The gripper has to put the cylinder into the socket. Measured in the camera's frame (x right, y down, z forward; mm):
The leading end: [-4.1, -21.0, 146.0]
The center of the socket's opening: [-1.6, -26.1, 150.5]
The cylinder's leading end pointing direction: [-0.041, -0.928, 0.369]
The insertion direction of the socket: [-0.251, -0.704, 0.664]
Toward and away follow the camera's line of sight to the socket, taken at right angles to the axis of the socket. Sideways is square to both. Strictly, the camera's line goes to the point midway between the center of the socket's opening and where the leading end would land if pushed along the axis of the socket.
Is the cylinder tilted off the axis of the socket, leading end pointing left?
no
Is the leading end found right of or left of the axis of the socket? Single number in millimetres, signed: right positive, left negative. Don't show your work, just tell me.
-4.0
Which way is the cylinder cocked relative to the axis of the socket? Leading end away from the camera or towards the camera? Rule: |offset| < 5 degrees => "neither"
towards
